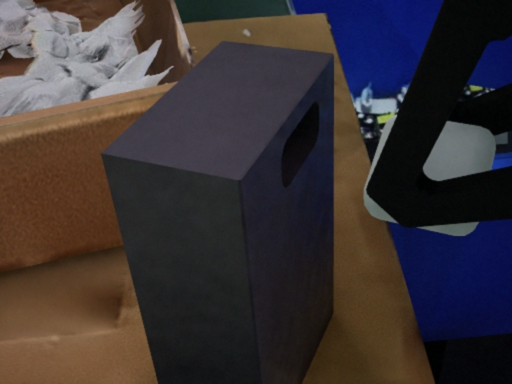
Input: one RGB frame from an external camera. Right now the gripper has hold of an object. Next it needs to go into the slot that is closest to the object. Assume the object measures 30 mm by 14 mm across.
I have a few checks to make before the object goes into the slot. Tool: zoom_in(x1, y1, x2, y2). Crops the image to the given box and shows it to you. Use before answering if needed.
zoom_in(212, 40, 512, 340)
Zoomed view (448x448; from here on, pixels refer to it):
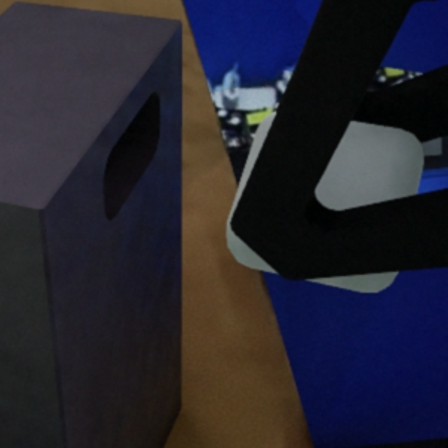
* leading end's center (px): [242, 183]
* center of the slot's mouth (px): [133, 154]
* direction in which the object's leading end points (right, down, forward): [-0.92, -0.20, 0.34]
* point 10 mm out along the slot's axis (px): [183, 162]
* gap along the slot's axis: 21 mm
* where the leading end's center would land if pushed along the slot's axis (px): [132, 164]
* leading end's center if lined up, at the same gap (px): [243, 172]
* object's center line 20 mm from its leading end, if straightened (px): [353, 202]
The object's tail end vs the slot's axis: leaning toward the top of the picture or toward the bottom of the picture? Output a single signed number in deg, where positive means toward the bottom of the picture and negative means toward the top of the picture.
+1
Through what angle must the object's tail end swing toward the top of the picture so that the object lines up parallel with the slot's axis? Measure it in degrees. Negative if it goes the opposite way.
+1
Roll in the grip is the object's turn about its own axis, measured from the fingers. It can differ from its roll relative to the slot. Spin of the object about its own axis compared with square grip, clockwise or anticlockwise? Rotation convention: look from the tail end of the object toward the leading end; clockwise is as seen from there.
anticlockwise
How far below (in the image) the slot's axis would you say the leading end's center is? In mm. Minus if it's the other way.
+2
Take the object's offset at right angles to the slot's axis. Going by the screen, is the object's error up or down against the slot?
The error is down on the screen.
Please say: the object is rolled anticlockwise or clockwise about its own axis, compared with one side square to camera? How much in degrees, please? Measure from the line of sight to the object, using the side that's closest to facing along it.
clockwise, 31 deg
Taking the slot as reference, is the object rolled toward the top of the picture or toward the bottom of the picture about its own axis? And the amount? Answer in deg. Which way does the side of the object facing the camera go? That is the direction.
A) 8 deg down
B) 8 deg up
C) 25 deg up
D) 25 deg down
D
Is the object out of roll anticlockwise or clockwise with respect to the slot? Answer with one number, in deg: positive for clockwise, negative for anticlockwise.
-25
